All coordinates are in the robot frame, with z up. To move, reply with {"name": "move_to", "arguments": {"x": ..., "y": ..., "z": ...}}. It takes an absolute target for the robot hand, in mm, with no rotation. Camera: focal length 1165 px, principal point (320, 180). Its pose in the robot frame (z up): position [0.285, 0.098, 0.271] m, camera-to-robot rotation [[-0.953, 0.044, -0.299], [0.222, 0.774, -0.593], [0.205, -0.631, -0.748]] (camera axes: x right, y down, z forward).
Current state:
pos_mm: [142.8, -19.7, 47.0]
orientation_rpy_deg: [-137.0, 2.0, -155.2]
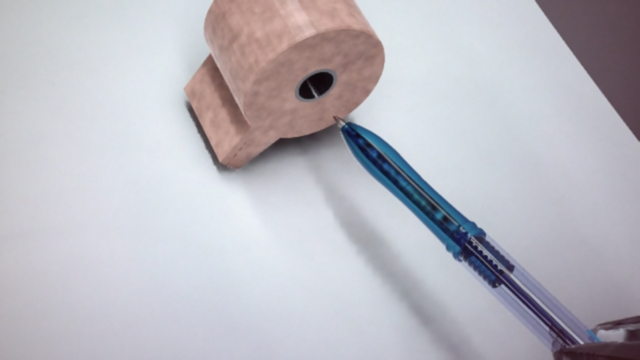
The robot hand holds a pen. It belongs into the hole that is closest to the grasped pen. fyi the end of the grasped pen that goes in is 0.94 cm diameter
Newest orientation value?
[-137.0, 2.0, -155.2]
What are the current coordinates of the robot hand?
[142.8, -19.7, 47.0]
